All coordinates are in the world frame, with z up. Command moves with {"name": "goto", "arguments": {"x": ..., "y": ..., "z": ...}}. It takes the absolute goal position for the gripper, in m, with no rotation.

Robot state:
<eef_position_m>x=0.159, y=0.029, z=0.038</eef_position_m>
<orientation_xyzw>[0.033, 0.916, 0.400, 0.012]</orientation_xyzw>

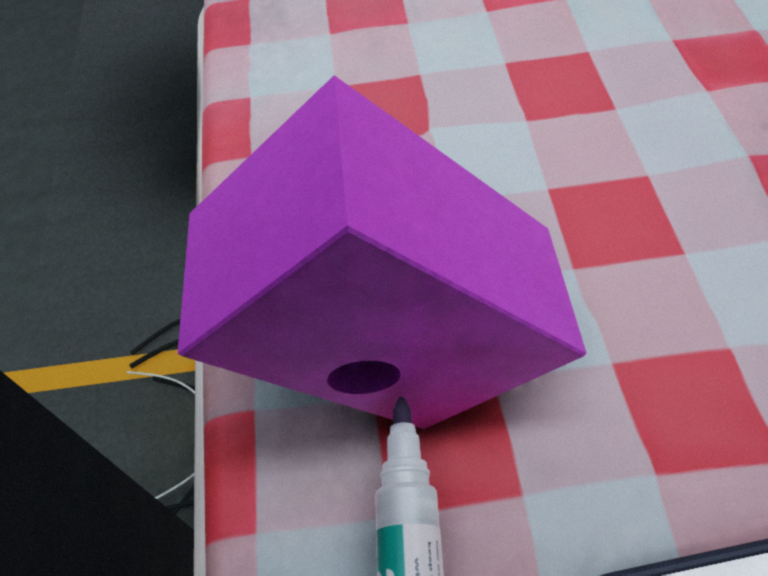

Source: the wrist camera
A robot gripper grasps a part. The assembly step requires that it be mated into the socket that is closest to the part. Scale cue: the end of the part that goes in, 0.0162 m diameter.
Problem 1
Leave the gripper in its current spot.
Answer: {"name": "goto", "arguments": {"x": 0.159, "y": 0.029, "z": 0.038}}
